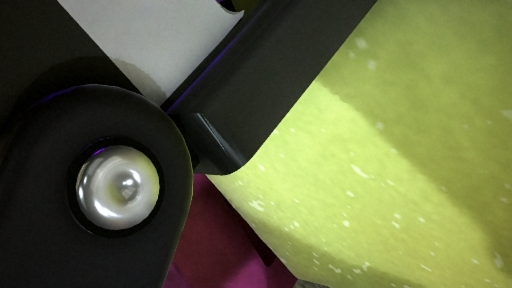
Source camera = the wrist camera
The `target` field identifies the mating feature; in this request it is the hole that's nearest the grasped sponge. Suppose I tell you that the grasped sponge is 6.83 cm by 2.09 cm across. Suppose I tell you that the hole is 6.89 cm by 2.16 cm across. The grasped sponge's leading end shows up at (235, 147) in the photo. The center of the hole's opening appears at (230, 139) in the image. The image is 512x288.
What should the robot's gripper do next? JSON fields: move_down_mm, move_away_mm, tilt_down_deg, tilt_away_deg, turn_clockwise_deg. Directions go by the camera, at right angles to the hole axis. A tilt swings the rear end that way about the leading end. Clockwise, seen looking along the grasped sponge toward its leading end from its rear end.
{"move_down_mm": -1.8, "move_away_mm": 6.2, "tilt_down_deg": 1, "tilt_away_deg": 14, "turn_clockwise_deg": 4}
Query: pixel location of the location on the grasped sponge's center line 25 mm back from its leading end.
(311, 144)
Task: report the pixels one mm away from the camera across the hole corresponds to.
2.9
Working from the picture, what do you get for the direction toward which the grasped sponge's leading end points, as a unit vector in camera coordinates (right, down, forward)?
[-0.58, 0.02, 0.81]
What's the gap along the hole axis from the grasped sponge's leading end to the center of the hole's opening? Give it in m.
0.0073 m
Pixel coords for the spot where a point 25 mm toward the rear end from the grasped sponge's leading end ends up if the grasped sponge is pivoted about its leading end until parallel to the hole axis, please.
(332, 144)
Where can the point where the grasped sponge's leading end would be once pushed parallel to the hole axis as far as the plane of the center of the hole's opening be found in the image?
(211, 147)
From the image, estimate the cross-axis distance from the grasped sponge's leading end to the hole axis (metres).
0.0065
